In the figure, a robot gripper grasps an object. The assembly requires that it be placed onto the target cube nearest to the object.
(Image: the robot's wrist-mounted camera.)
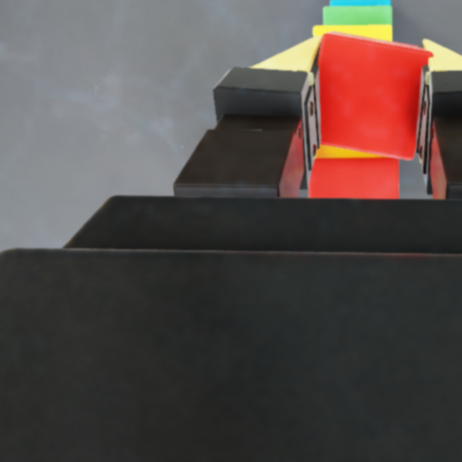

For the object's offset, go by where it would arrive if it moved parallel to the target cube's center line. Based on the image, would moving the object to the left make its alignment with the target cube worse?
No
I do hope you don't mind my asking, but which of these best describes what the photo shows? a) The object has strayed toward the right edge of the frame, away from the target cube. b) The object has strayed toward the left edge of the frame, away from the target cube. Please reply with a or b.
a
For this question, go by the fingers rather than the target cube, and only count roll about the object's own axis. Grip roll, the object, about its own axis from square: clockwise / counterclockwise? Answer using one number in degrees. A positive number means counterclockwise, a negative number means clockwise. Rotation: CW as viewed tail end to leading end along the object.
-10
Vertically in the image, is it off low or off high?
Low
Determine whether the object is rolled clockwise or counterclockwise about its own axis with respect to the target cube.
clockwise
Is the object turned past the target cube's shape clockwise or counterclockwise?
clockwise
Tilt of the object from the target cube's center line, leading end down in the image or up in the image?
up
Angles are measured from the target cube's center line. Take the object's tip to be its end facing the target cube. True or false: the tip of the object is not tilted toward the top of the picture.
False
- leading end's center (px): x=368, y=84
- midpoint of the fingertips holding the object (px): x=368, y=71
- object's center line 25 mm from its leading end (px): x=368, y=95
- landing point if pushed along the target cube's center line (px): x=370, y=77
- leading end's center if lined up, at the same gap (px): x=348, y=69
